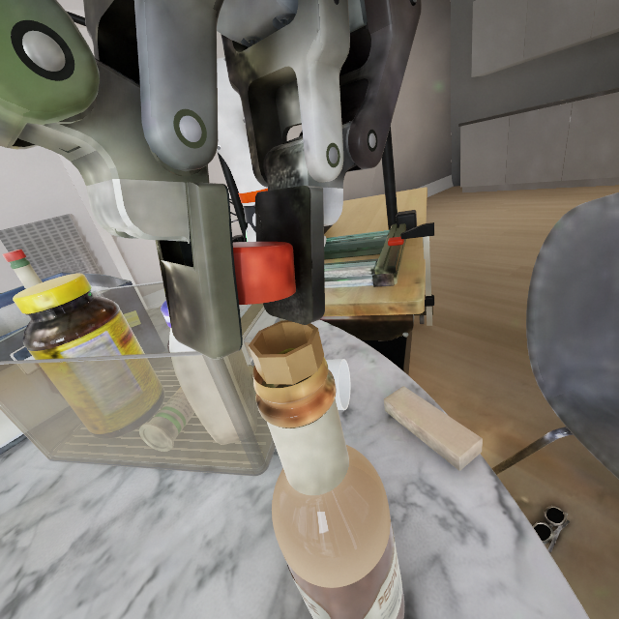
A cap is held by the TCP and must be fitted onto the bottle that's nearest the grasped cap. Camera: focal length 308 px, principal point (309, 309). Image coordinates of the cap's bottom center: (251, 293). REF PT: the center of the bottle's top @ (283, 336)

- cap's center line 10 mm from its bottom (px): (249, 256)
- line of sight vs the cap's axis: 78 deg
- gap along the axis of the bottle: 16 mm
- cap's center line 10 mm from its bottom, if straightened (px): (240, 258)

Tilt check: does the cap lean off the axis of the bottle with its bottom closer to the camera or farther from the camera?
closer

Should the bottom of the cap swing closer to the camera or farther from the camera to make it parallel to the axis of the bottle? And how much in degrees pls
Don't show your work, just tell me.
farther, 9 deg

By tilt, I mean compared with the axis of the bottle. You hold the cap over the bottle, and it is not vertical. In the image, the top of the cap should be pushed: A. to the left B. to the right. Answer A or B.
A

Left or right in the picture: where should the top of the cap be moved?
Left
